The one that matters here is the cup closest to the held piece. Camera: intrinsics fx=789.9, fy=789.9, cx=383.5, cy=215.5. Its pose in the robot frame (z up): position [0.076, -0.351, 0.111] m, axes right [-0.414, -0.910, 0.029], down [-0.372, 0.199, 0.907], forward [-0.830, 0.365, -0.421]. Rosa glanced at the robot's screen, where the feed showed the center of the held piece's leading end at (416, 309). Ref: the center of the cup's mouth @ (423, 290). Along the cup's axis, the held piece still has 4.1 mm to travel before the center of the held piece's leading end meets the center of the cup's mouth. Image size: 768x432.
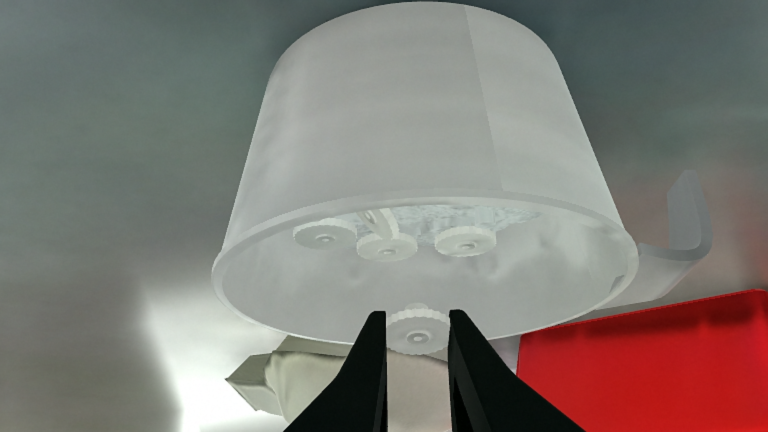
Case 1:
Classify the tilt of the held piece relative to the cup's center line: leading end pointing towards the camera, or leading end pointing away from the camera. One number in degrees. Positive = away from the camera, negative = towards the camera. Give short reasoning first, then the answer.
If it were straight, the held piece would be seen about 72° from end-on
It's seen about 57° from end-on
Its tail end leans 72 - 57 = 15° towards the camera, so its leading end points away from the camera
Answer: 15

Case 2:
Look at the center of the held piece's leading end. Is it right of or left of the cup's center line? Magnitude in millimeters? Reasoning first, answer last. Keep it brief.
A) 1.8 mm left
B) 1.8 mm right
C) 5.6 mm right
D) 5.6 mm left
Leading end at (416, 309), cup at (423, 290)
Gap along the axis ≈ 4.1 mm
Pushed straight in, it lands at (415, 291)
Its miss has a component of 7.9 px left
Scale that way ≈ 4.46 px/mm
Offset = 7.9 / 4.46 = 1.8 mm
Answer: A

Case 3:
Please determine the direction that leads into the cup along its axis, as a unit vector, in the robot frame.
[0.00, 0.00, -1.00]

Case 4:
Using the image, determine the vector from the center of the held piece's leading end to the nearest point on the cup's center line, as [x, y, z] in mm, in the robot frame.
[-0.2, -1.8, 0.0]

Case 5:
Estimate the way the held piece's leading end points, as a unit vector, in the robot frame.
[-0.24, 0.09, -0.97]

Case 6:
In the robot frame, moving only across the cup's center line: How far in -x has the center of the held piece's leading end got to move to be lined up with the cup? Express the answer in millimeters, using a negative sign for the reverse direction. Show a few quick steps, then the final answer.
Move right ≈ 1.8 mm, along [-0.36, -0.93, 0.00]
Move away from the camera ≈ -0.5 mm, along [-0.93, 0.36, 0.00]
x: 1.8 × -0.36 + -0.5 × -0.93 = -0.2 mm
Answer: 0.2

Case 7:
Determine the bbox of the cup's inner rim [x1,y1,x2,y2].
[223, 205, 627, 344]

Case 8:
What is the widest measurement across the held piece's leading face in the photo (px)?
23 px

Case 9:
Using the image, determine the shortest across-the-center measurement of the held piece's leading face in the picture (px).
13 px

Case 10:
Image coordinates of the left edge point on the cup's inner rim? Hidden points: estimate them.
(228, 299)

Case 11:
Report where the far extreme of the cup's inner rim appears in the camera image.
(425, 344)

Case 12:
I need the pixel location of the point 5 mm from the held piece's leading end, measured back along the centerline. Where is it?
(417, 328)

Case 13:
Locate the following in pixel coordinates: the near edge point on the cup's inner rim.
(420, 205)

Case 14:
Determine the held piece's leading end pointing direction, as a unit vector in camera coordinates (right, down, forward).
[-0.01, -0.77, 0.64]

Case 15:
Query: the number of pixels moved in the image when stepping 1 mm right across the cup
4.5

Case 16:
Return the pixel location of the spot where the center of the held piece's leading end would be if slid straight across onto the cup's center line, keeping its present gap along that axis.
(424, 308)

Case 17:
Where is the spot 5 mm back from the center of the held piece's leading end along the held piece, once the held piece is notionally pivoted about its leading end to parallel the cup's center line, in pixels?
(417, 330)
